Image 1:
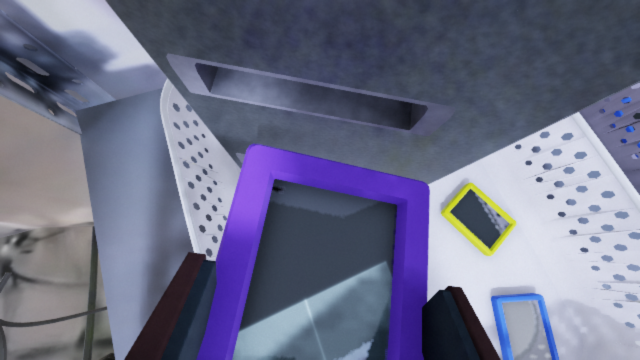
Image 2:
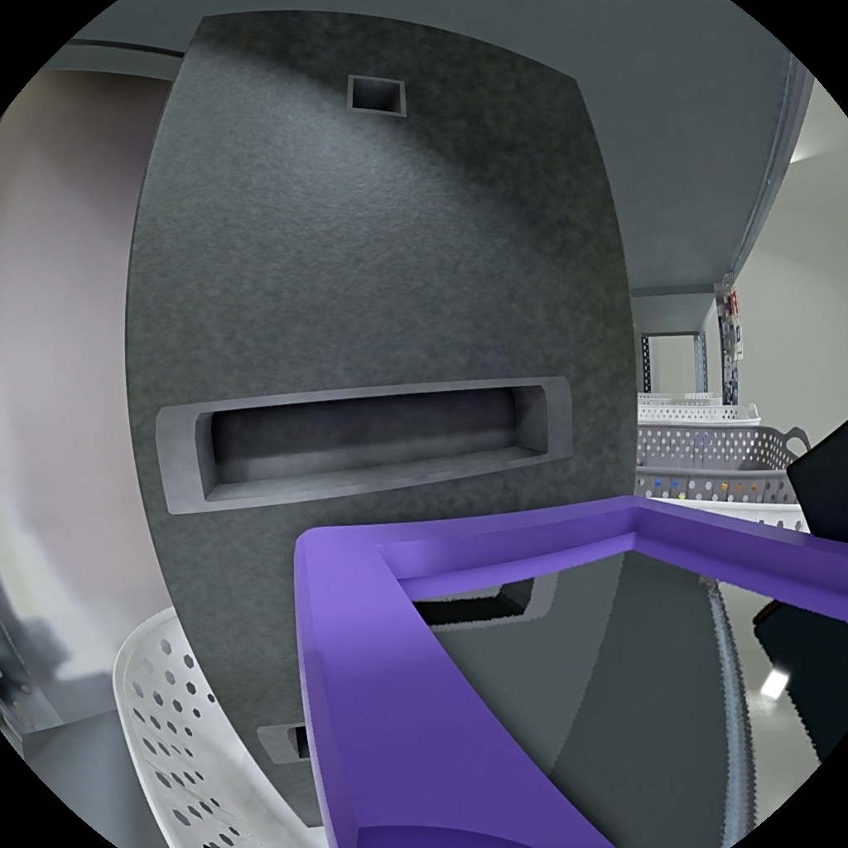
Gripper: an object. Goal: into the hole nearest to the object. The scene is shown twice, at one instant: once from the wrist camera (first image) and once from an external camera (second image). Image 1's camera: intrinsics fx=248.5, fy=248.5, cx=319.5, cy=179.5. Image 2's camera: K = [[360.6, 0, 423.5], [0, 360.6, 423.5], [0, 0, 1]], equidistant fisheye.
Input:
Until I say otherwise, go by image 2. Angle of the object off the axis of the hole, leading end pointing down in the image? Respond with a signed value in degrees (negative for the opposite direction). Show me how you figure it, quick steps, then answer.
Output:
Leading end at (502, 548)
30 mm back along its center line: (632, 623)
If it were straight, that would be at (630, 633)
The difference has a component of 10.4 px up in the image
At about 6.82 px/mm, that's 10.4 / 6.82 = 1.5 mm
Its rear end leans asin(1.5 / 30) = 3° that way, so its leading end points down in the image
So: 3
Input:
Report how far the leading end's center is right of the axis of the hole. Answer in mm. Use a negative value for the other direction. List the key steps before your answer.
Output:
Leading end at (502, 548), hole at (392, 437)
Gap along the axis ≈ 14.6 mm
Pushed straight in, it lands at (466, 522)
Its miss has a component of 75.1 px right
Scale that way ≈ 4.71 px/mm
Offset = 75.1 / 4.71 = 15.9 mm
So: 15.9
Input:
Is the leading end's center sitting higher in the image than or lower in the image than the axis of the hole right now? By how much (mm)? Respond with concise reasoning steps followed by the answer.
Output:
Leading end at (502, 548), hole at (392, 437)
Gap along the axis ≈ 14.6 mm
Pushed straight in, it lands at (466, 522)
Its miss has a component of 92.0 px down in the image
Scale that way ≈ 4.85 px/mm
Offset = 92.0 / 4.85 = 19.0 mm
So: Lower, 19.0 mm
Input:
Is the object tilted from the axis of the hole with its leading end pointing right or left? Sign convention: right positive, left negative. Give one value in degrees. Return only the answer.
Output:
0
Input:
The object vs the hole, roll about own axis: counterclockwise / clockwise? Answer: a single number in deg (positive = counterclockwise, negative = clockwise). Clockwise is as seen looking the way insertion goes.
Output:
-7
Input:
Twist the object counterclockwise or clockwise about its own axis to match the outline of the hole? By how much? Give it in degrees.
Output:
Counterclockwise, 7°
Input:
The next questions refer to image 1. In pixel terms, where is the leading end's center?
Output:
(340, 167)
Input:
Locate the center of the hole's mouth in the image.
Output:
(311, 99)
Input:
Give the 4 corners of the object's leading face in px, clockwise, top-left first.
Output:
(248, 138), (432, 181), (412, 189), (251, 154)
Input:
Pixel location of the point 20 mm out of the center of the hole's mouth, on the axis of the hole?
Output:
(300, 155)
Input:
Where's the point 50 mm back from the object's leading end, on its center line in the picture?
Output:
(319, 306)
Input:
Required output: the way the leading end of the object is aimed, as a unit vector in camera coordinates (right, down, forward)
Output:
[0.16, -0.94, 0.31]
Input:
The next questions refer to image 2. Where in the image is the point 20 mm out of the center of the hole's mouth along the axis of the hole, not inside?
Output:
(431, 456)
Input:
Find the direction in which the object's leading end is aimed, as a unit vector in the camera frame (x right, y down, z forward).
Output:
[-0.34, -0.03, 0.94]
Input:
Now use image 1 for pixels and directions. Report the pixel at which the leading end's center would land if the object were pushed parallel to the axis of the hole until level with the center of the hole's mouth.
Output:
(345, 133)
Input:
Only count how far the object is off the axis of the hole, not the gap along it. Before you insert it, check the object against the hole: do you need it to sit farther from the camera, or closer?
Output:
Closer
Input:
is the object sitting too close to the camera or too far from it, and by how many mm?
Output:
too far from the camera, 20.3 mm
